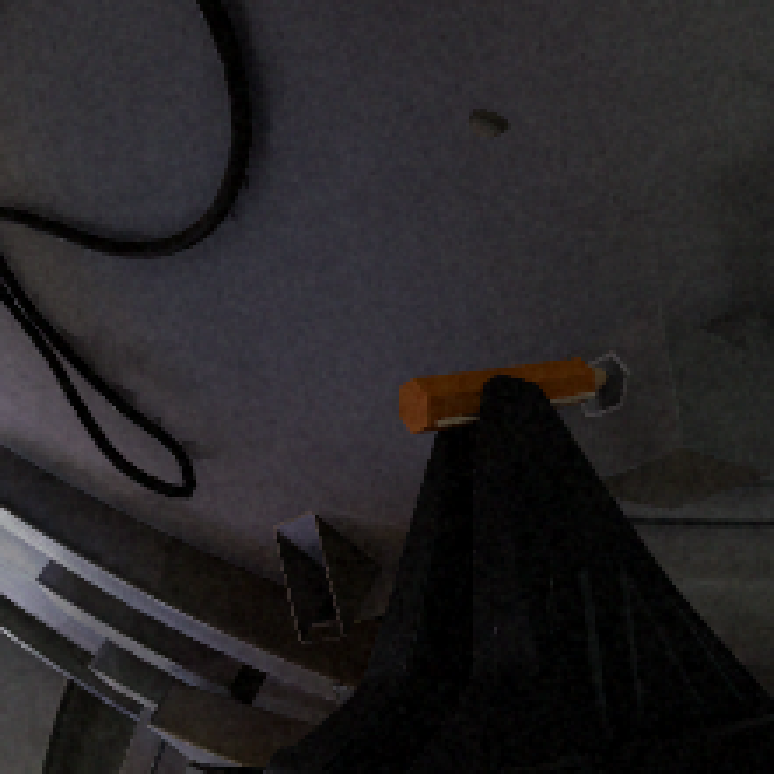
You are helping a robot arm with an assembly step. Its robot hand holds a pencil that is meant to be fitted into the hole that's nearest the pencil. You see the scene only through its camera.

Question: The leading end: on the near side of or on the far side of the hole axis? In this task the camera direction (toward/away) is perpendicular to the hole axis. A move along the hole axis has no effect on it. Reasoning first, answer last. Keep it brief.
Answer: Leading end at [609, 375], hole at [603, 385]
Gap along the axis ≈ 3.9 mm
Pushed straight in, it lands at [620, 380]
Its miss has a component of 13.9 px to the near side
Scale that way ≈ 3.17 px/mm
Offset = 13.9 / 3.17 = 4.4 mm
So: Near side
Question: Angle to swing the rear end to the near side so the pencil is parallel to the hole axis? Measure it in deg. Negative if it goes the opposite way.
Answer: -9
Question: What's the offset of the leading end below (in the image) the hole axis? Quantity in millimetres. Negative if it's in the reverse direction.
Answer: -2.6
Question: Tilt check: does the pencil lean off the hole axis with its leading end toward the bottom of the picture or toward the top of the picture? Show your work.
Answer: Leading end at [609, 375]
50 mm back along its center line: [422, 405]
If it were straight, that would be at [425, 298]
The difference has a component of 98.2 px toward the bottom of the picture
At about 5.67 px/mm, that's 98.2 / 5.67 = 17.3 mm
Its rear end leans asin(17.3 / 50) = 20° that way, so its leading end points toward the top of the picture
So: Up
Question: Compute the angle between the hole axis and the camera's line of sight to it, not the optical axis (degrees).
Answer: 45°
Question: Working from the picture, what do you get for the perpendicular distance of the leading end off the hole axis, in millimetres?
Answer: 5.1 mm
